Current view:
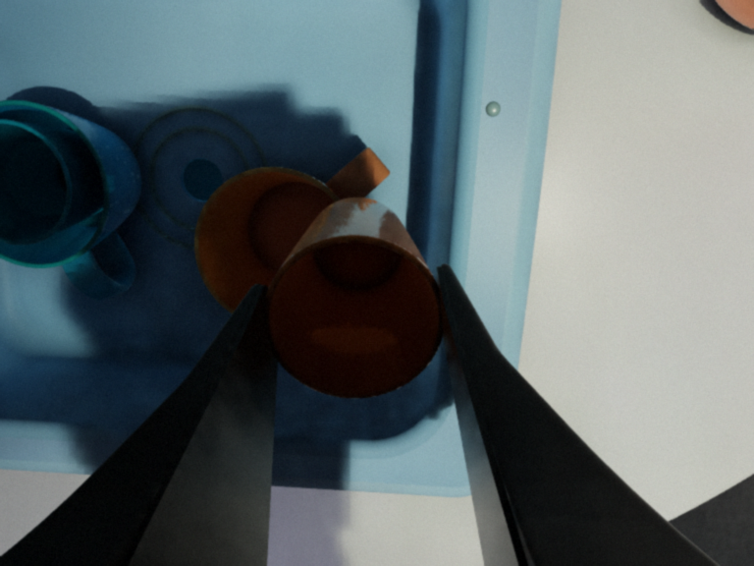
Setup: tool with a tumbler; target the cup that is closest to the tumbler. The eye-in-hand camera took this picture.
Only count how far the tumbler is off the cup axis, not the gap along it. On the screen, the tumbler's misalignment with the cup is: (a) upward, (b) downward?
(a) upward
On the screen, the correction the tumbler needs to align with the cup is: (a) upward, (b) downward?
(b) downward
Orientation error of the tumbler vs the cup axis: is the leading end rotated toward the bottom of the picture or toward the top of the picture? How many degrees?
up, 8 degrees
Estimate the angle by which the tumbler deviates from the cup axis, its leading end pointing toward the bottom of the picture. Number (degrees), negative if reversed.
-8
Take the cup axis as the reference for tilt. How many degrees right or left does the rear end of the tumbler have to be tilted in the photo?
4° left.
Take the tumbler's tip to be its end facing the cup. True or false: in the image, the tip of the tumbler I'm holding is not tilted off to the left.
False
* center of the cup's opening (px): x=275, y=251
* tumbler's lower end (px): x=357, y=244
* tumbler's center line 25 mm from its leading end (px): x=356, y=275
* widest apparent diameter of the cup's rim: 158 px
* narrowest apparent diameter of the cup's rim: 149 px
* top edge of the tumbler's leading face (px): x=357, y=196
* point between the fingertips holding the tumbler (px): x=347, y=282
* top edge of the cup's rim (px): x=271, y=171
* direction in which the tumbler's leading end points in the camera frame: [-0.02, -0.40, 0.92]
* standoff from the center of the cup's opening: 0.0228 m
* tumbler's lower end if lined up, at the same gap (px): x=259, y=266
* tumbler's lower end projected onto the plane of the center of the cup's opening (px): x=363, y=231
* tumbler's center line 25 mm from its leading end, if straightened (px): x=349, y=262
